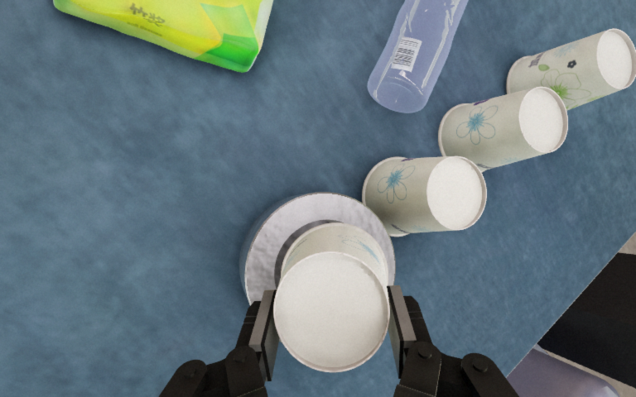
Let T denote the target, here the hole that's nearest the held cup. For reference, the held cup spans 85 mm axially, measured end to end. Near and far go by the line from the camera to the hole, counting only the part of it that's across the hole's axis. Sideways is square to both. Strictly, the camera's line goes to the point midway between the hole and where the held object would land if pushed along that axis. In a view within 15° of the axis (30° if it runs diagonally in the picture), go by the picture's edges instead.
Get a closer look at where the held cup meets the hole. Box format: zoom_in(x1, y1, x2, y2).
zoom_in(260, 60, 540, 340)
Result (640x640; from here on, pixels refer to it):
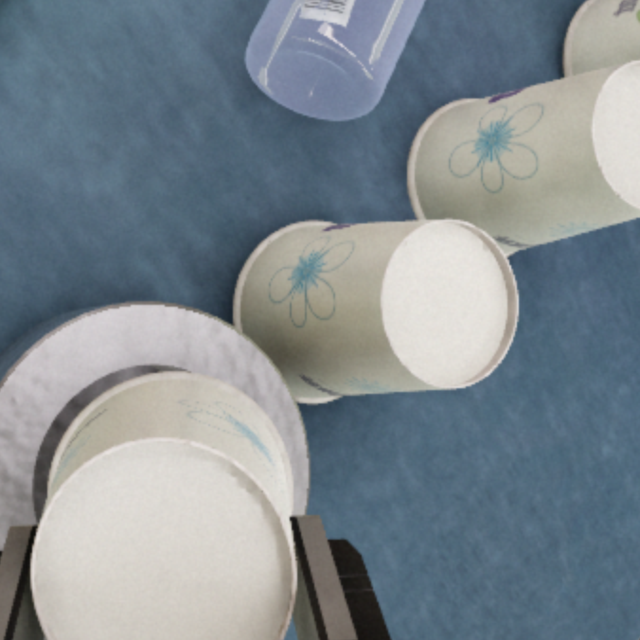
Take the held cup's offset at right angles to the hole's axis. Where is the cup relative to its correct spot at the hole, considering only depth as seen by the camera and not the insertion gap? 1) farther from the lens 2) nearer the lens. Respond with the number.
1
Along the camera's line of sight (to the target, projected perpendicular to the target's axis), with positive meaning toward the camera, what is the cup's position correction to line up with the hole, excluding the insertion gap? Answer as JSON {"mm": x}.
{"mm": 1.6}
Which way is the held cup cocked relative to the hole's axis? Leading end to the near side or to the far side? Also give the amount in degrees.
19° to the far side
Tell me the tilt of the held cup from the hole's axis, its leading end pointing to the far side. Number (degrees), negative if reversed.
19
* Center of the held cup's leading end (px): [173, 497]
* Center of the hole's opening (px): [150, 482]
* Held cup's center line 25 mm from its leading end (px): [171, 513]
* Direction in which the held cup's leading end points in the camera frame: [0.06, 0.05, 1.00]
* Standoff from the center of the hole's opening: 1.78 cm
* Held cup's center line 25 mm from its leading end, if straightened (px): [205, 515]
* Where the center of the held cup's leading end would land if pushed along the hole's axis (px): [153, 486]
